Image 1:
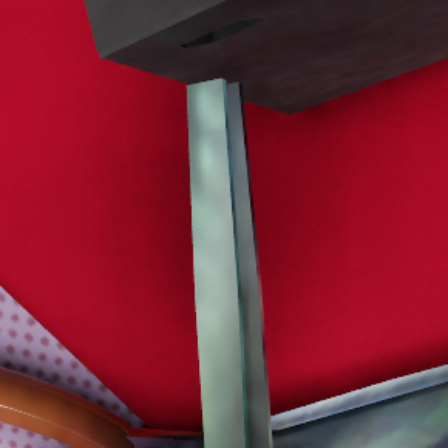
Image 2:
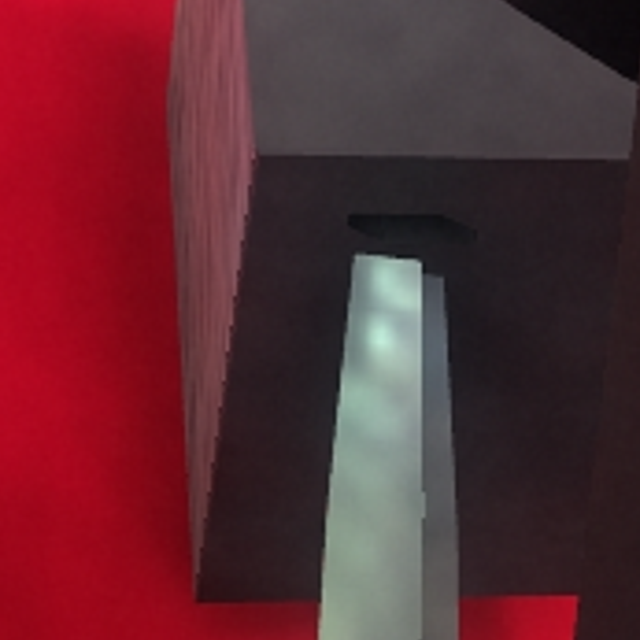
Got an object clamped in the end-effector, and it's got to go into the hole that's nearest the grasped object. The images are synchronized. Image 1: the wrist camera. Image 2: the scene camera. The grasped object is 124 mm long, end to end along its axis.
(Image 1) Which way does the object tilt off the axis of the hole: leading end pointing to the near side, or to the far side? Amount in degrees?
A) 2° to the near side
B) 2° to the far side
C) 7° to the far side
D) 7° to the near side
B

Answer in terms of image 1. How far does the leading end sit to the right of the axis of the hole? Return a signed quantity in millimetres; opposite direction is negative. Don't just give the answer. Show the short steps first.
Leading end at (213, 82), hole at (221, 33)
Gap along the axis ≈ 5.0 mm
Pushed straight in, it lands at (203, 36)
Its miss has a component of 18.2 px left
Scale that way ≈ 8.31 px/mm
Offset = 18.2 / 8.31 = 2.2 mm
Final answer: -2.2

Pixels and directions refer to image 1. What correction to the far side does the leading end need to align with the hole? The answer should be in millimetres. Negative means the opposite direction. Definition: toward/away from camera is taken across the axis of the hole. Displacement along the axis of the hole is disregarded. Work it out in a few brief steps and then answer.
Image 1: leading end at (213, 82), hole at (221, 33)
Image 2: leading end at (398, 267), hole at (412, 228)
Let g be the gap along the axis, d the offset away from image 1's camera, and s the offset to the right in image 1
s ≈ -2.2 mm
In image 1 it looks 4.7 mm out along the axis: 0.95 g + 0.3 d = 4.7
In image 2 it looks -1.5 mm across the axis (right is positive): -0.62 d + 0.79 s = -1.5
Solving: g = 5.1 mm, d = -0.4 mm
Final answer: 0.4

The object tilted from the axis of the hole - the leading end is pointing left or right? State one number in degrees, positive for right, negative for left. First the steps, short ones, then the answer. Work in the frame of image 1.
Leading end at (213, 82)
30 mm back along its center line: (230, 333)
If it were straight, that would be at (267, 327)
The difference has a component of 36.8 px left
At about 7.5 px/mm, that's 36.8 / 7.5 = 4.9 mm
Its back end leans asin(4.9 / 30) = 9° that way, so its leading end points right
Final answer: 9

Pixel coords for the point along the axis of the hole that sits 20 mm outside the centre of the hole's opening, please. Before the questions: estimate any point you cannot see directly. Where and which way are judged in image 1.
(258, 206)

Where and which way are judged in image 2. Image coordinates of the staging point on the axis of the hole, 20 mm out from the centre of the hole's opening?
(442, 440)

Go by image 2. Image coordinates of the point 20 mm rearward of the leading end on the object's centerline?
(393, 466)

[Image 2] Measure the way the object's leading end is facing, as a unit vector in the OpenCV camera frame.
[-0.02, -0.64, 0.77]

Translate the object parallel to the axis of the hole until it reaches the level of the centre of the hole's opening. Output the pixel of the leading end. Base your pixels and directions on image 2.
(391, 217)

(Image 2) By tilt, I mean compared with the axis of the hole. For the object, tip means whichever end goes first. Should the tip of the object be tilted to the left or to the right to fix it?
The tip should be tilted to the left.
